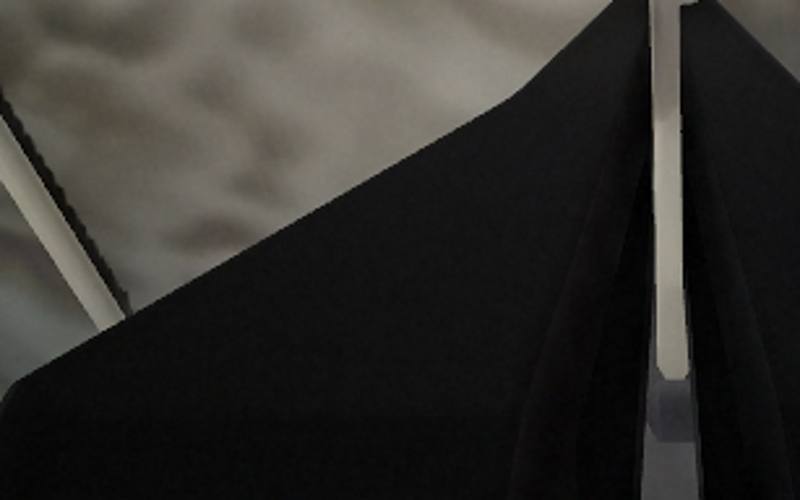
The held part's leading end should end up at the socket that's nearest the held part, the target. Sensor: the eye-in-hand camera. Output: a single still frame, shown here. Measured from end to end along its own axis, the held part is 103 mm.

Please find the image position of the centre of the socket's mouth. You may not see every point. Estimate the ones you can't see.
(676,410)
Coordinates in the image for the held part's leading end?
(674,367)
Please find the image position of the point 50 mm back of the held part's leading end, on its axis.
(677,93)
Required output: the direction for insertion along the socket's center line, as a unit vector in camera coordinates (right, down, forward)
[0.03, 0.67, 0.74]
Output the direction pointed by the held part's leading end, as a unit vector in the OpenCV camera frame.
[0.01, 0.66, 0.75]
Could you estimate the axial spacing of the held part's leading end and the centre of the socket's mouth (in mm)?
2.2 mm
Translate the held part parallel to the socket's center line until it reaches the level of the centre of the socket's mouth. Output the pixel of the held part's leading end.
(674,376)
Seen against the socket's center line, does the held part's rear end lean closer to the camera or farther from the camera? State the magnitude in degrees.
closer, 1 degree
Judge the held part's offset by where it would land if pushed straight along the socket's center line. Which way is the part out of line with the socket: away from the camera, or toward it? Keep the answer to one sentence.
It is out of line away from the camera.
